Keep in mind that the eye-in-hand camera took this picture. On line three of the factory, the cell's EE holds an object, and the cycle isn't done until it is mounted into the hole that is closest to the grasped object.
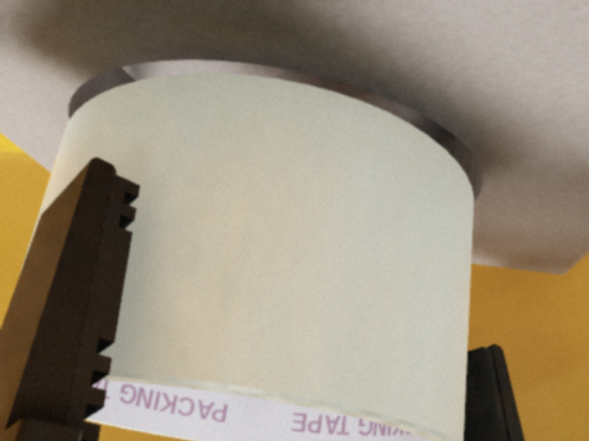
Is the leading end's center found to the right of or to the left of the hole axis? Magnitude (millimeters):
left, 0.5 mm
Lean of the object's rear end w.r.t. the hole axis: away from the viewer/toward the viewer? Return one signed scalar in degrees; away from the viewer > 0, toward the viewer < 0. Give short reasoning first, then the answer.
Leading end at [269, 194]
30 mm back along its center line: [246, 331]
If it were straight, that would be at [243, 335]
The difference has a component of 2.2 px toward the viewer
At about 0.57 px/mm, that's 2.2 / 0.57 = 3.9 mm
Its rear end leans asin(3.9 / 30) = 7° that way, so its leading end points away from the viewer
Answer: -7
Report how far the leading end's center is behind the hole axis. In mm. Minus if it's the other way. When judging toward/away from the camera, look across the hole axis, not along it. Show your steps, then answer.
Leading end at [269, 194], hole at [276, 167]
Gap along the axis ≈ 8.0 mm
Pushed straight in, it lands at [276, 159]
Its miss has a component of 8.3 px toward the viewer
Scale that way ≈ 1.64 px/mm
Offset = 8.3 / 1.64 = 5.1 mm
Answer: -5.1
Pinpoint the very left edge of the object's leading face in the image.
[67, 158]
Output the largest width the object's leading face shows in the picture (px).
415 px
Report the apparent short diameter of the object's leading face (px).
185 px
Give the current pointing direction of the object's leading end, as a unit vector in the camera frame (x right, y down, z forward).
[0.13, -0.92, 0.38]
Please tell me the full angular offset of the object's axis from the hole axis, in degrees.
7 deg
